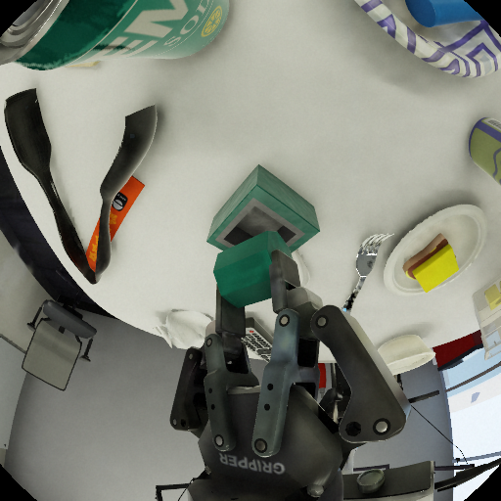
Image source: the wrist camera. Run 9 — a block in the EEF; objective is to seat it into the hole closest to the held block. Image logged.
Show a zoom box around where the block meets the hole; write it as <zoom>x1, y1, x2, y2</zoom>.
<zoom>200, 150, 340, 290</zoom>
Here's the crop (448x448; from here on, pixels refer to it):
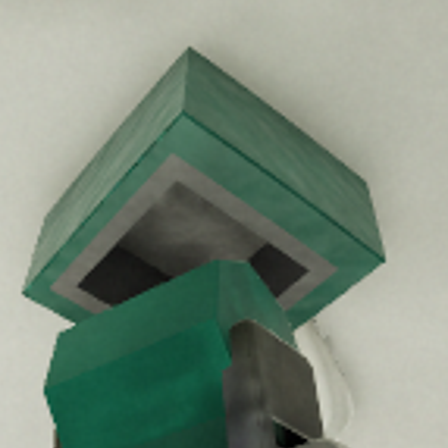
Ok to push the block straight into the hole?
Not yet. Turn the block 18.6° anticlockwise, as seen from its rear end. Then guide it straight in.
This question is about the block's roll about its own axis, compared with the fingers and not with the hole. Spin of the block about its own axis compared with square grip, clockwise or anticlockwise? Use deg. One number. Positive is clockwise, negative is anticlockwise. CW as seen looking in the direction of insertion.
+6.9
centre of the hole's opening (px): [190, 278]
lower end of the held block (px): [189, 320]
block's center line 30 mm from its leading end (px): [179, 425]
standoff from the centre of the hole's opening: 14.5 mm
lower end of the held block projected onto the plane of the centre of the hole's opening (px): [192, 277]
